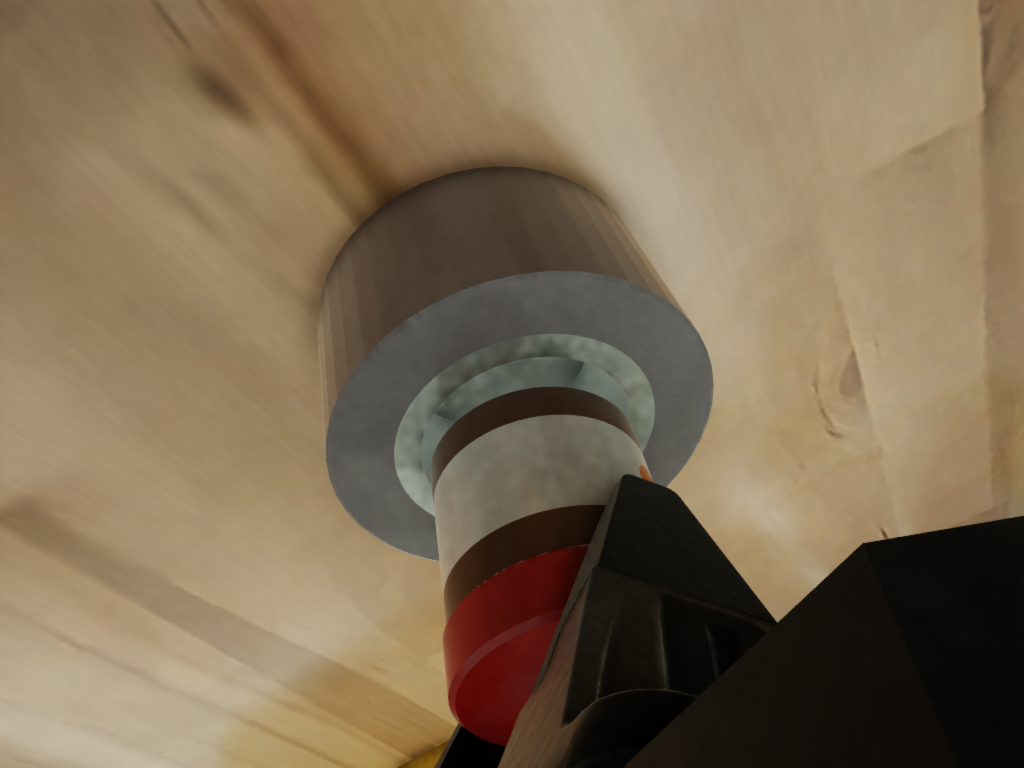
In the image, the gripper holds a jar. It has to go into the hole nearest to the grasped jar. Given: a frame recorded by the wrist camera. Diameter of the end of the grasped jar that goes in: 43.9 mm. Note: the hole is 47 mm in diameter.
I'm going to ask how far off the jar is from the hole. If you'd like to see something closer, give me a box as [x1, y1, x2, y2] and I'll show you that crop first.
[330, 290, 760, 720]
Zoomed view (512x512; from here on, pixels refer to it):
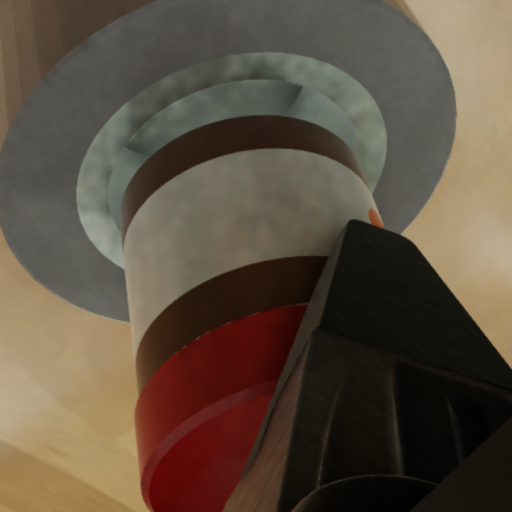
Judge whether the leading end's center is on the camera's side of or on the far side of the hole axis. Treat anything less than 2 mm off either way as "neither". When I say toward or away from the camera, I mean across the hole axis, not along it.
neither
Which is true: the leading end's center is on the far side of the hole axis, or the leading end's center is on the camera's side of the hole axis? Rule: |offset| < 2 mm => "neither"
neither
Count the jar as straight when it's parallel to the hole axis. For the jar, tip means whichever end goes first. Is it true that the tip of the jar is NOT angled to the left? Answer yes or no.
yes
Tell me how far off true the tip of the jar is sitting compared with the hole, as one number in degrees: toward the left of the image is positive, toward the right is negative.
-3.7°
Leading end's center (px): [241, 200]
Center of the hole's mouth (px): [235, 180]
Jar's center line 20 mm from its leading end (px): [263, 288]
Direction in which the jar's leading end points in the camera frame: [-0.16, -0.65, 0.74]
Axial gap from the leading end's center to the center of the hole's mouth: 5.5 mm
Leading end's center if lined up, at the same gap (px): [242, 202]
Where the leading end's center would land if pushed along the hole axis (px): [234, 179]
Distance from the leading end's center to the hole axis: 0.5 mm
